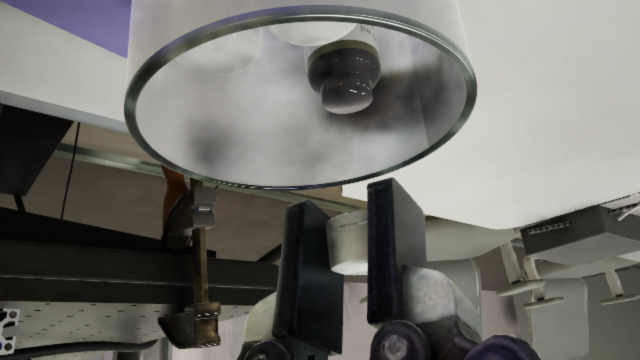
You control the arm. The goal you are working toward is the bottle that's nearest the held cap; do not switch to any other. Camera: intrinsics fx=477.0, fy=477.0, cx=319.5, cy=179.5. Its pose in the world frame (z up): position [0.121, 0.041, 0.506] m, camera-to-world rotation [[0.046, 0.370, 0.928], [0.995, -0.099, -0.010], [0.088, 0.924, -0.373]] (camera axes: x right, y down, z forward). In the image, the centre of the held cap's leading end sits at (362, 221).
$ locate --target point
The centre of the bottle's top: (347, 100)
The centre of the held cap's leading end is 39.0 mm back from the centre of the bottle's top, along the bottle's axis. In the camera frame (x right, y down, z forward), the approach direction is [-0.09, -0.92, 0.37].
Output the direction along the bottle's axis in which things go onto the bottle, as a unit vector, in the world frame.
[0.00, 0.00, -1.00]
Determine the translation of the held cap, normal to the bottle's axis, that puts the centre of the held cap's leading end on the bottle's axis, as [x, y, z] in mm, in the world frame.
[-2.6, -0.2, 0.0]
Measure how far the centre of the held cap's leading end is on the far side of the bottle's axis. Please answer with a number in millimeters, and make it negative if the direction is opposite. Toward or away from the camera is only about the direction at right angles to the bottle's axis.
3
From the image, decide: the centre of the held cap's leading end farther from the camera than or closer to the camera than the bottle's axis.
farther
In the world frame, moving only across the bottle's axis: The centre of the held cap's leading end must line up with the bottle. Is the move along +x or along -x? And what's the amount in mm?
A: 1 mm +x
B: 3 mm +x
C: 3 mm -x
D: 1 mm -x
C
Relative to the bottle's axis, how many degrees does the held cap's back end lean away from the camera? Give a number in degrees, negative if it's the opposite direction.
-0.8
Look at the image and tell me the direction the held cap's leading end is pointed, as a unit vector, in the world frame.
[0.01, 0.01, -1.00]
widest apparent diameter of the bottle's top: 50 px
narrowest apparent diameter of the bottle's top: 26 px
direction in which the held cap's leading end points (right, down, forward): [-0.08, -0.92, 0.39]
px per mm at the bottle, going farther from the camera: 1.6
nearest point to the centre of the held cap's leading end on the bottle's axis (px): (362, 218)
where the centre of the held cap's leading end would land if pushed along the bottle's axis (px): (348, 105)
